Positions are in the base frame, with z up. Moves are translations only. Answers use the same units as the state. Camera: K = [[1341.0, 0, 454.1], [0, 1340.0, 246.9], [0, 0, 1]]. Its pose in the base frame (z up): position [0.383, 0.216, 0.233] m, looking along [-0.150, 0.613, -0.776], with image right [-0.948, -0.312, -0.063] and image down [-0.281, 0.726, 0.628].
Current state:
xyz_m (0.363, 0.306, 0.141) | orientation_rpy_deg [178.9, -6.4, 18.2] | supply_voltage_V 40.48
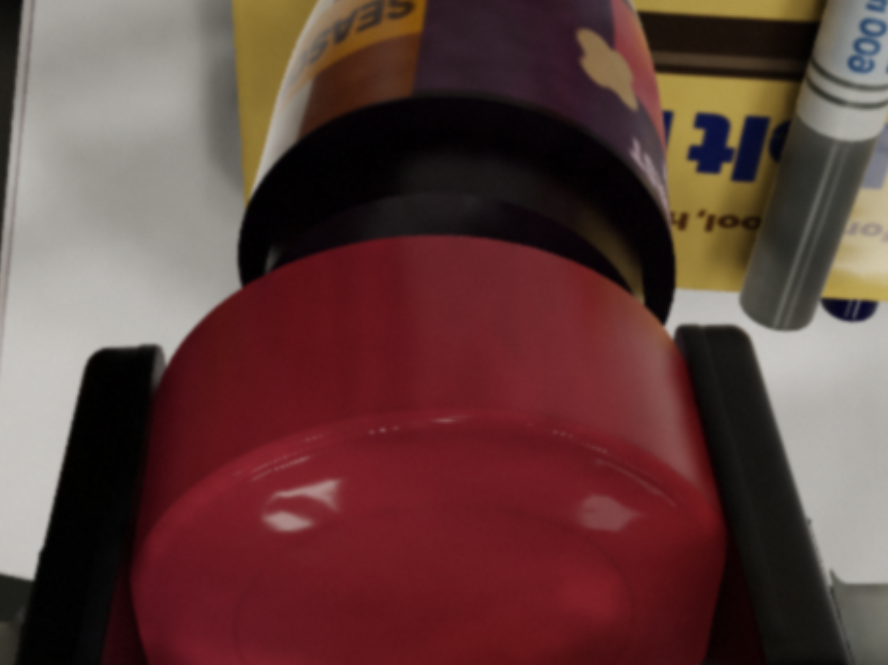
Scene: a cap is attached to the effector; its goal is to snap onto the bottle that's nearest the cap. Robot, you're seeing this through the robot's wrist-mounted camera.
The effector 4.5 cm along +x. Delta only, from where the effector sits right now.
(0.045, 0.000, 0.000)

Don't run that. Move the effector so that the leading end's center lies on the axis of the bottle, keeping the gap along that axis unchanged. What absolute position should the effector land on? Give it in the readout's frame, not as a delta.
(0.360, 0.313, 0.141)
